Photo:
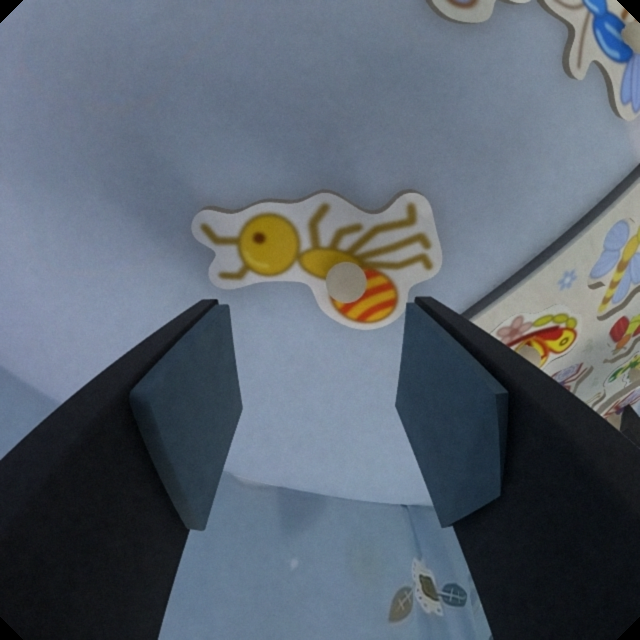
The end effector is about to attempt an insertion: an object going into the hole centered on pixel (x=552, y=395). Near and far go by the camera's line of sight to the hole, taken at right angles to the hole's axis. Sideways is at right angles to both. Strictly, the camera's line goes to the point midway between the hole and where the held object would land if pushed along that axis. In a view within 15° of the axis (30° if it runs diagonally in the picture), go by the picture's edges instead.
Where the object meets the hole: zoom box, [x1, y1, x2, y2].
[370, 250, 640, 520]
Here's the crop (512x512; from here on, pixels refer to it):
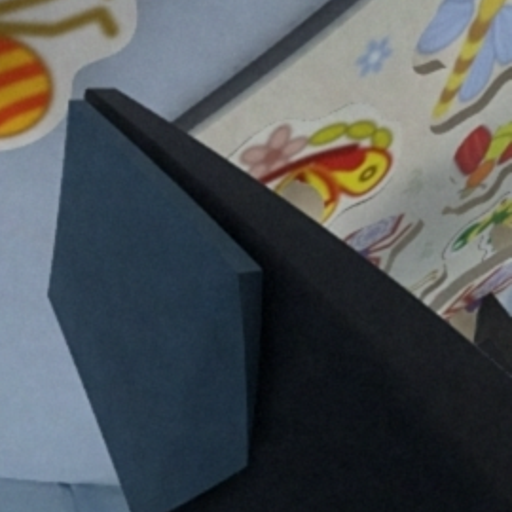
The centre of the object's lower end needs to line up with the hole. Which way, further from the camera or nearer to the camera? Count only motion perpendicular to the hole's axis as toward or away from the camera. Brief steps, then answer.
Leading end at [451, 308], hole at [345, 275]
Gap along the axis ≈ 35.3 mm
Pushed straight in, it lands at [403, 220]
Its miss has a component of 11.6 px nearer to the camera
Scale that way ≈ 0.98 px/mm
Offset = 11.6 / 0.98 = 11.8 mm
=> Further
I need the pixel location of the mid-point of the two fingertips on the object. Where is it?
[459, 341]
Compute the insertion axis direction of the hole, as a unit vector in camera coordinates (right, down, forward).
[-0.02, -0.68, 0.74]
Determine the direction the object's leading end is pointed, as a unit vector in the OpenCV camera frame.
[-0.02, -0.69, 0.73]
